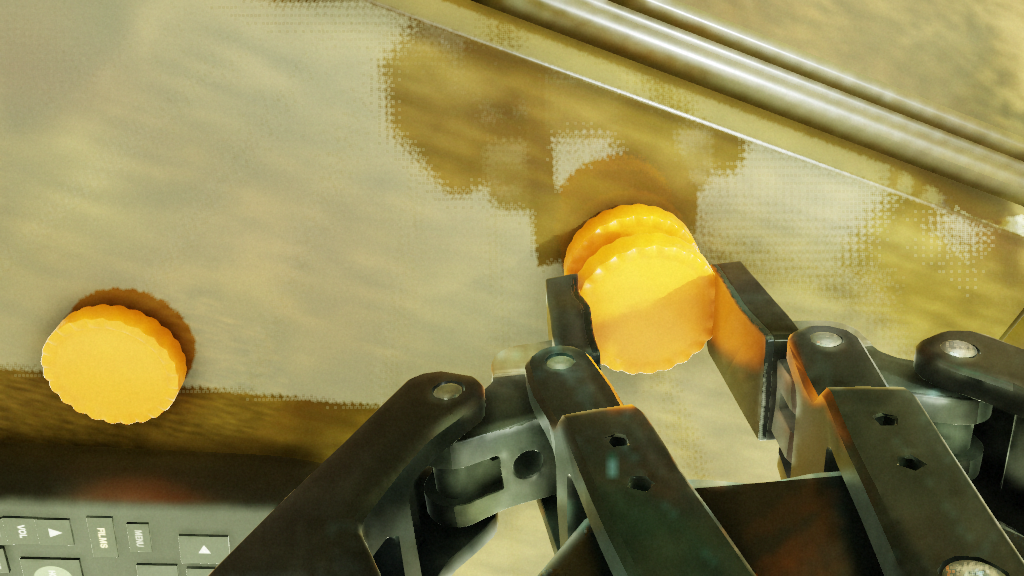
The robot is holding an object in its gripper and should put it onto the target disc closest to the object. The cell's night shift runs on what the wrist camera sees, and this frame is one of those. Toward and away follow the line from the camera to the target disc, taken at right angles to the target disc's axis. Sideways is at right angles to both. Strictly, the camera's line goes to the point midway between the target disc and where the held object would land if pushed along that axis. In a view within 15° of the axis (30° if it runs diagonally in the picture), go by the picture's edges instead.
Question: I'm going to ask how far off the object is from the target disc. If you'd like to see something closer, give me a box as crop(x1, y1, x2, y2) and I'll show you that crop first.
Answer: crop(490, 120, 740, 370)
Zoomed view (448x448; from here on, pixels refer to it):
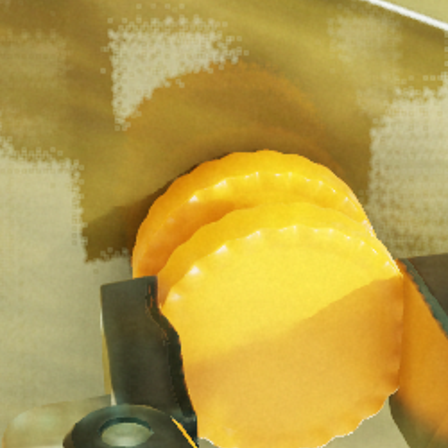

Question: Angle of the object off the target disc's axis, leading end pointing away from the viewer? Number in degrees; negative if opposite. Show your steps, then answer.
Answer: If it were straight, the object would be seen about 33° from end-on
It's seen about 32° from end-on
Its tail end leans 33 - 32 = 1° toward the viewer, so its leading end points away from the viewer
Answer: +1

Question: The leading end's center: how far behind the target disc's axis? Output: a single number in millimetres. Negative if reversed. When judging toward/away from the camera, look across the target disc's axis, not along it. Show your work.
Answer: Leading end at (272, 317), target disc at (259, 283)
Gap along the axis ≈ 11.1 mm
Pushed straight on, it lands at (256, 272)
Its miss has a component of 10.9 px toward the viewer
Scale that way ≈ 6.58 px/mm
Offset = 10.9 / 6.58 = 1.7 mm
Answer: -1.7

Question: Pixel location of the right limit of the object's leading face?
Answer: (398, 274)

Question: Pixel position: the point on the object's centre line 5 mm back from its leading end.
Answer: (280, 338)

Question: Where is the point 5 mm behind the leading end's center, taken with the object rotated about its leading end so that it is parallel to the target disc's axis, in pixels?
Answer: (280, 339)
